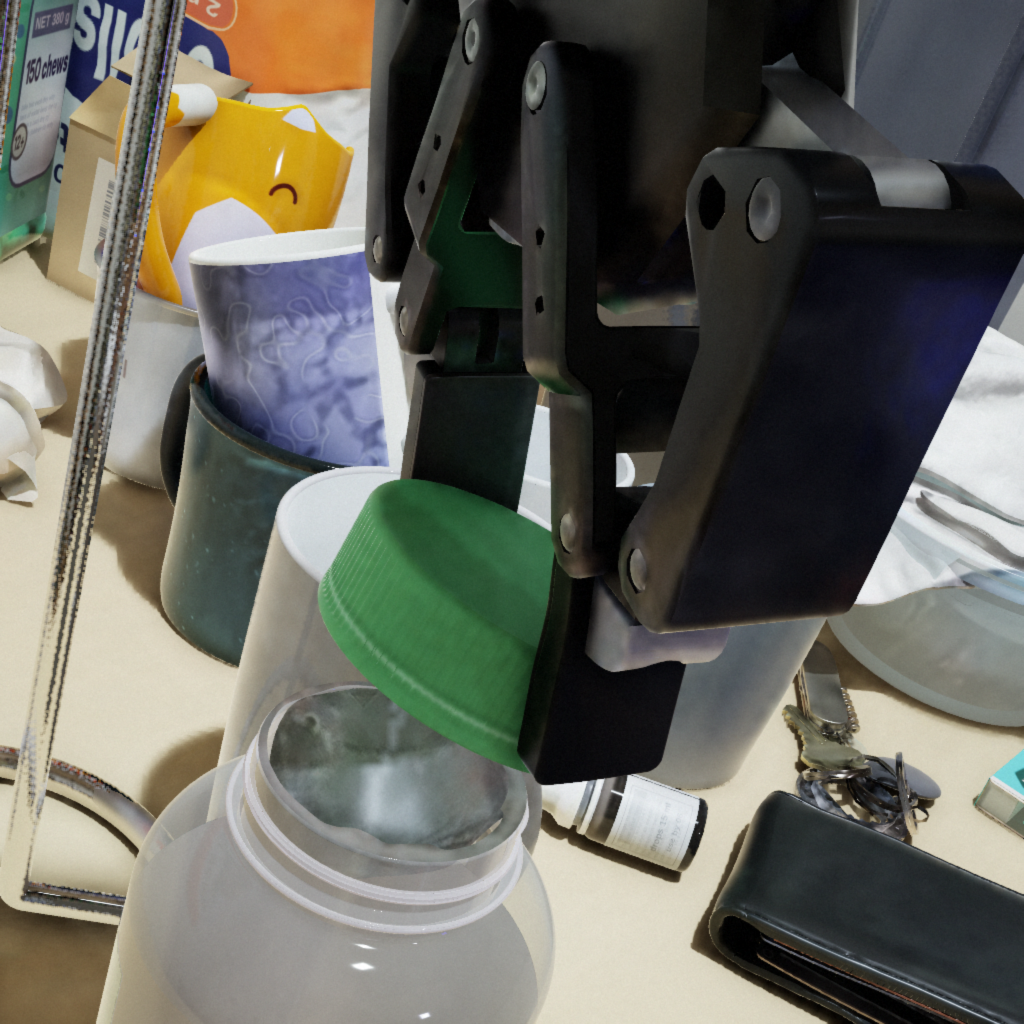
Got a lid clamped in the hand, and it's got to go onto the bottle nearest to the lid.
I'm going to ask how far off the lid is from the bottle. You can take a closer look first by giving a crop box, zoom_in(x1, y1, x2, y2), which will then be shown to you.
zoom_in(120, 414, 730, 1024)
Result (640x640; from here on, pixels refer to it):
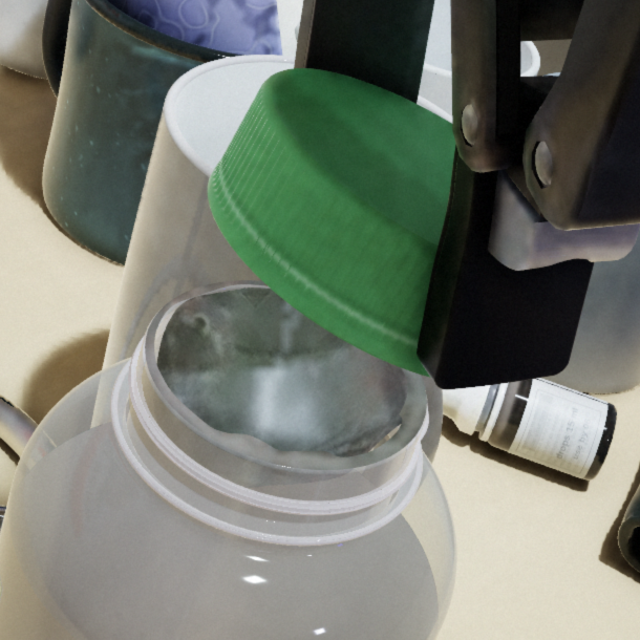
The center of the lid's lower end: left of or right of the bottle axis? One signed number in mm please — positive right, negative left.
7
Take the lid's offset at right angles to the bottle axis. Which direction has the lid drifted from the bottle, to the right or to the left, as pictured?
It has drifted to the right.
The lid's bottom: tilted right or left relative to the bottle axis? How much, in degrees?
left, 12°
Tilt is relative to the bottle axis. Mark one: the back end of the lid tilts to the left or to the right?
right
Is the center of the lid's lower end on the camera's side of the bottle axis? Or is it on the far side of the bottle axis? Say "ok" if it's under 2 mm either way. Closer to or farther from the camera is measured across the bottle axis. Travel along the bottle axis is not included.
ok
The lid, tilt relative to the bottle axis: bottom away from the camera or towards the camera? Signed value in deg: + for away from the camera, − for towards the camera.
-8
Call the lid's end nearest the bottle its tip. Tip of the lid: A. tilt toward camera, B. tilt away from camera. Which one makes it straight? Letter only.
B
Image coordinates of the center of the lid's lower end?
(371, 264)
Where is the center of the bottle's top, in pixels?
(288, 368)
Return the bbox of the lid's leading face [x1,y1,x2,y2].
[206, 157, 528, 386]
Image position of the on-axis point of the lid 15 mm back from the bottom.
(417, 189)
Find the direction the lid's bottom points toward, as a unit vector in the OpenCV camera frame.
[-0.49, 0.82, 0.29]
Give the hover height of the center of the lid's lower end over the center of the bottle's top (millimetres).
23 mm
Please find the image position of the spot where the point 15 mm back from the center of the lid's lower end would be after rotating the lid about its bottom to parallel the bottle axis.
(397, 186)
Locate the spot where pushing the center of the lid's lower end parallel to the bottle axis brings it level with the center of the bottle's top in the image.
(332, 376)
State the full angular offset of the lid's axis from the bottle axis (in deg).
14°
